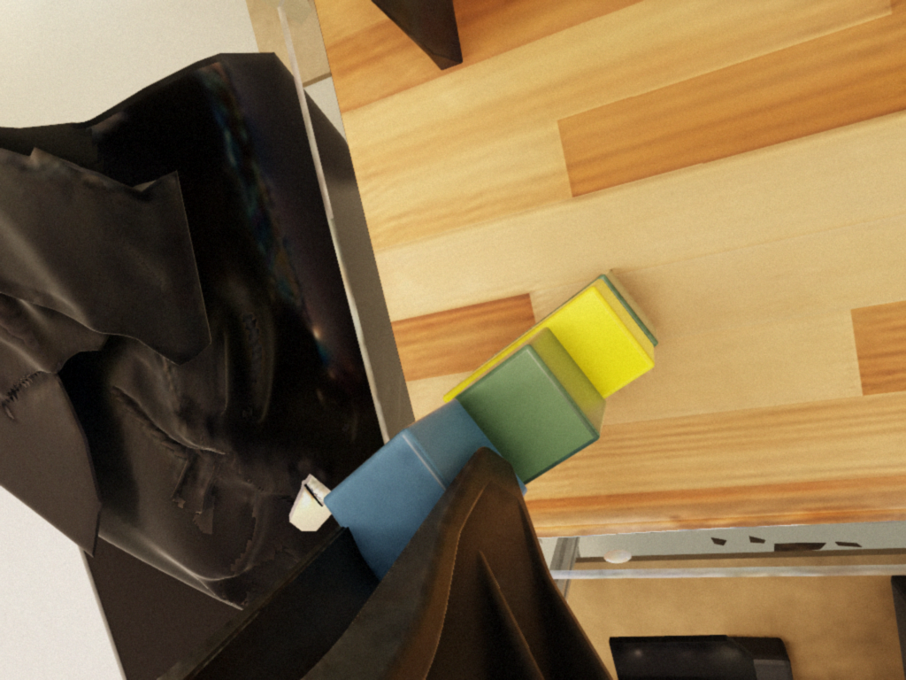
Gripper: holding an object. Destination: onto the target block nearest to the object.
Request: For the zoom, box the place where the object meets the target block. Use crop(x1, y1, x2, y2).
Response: crop(280, 230, 710, 660)
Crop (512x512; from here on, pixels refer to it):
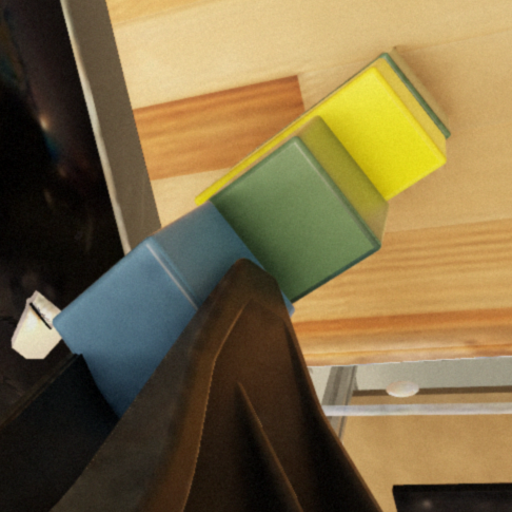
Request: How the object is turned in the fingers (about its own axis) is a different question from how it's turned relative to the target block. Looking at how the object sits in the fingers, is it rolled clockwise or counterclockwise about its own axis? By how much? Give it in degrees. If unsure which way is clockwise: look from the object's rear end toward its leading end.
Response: counterclockwise, 13 degrees
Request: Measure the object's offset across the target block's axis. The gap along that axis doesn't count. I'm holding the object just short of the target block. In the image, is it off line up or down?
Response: down
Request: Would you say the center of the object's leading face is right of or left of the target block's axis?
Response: left
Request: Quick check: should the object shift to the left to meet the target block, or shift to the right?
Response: It should shift to the right.
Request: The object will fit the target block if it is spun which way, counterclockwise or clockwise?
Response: clockwise
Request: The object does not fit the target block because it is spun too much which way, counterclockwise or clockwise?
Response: counterclockwise
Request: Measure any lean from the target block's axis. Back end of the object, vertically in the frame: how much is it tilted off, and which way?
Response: 3°, up
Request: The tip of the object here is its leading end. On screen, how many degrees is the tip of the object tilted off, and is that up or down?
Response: 3°, down
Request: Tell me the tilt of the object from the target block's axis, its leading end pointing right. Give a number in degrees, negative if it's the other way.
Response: 4
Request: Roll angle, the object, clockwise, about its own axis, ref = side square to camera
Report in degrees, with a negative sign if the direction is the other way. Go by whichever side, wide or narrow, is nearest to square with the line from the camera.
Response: 4
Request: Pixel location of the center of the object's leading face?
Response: [206, 289]
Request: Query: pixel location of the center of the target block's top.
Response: [284, 229]
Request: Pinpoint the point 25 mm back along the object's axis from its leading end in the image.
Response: [154, 338]
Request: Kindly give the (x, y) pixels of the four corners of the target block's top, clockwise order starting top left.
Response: [192, 210], [295, 134], [384, 249], [273, 317]
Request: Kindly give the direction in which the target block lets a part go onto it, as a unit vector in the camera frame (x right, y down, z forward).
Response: [0.32, -0.19, 0.93]
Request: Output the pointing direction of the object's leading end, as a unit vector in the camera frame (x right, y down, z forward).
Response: [0.38, -0.13, 0.91]
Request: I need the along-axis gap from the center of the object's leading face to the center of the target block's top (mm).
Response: 4.1 mm
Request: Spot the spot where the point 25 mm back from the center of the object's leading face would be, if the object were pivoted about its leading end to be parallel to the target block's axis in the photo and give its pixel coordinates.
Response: [161, 346]
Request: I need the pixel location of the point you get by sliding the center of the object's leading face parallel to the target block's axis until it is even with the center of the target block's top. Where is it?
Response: [212, 282]
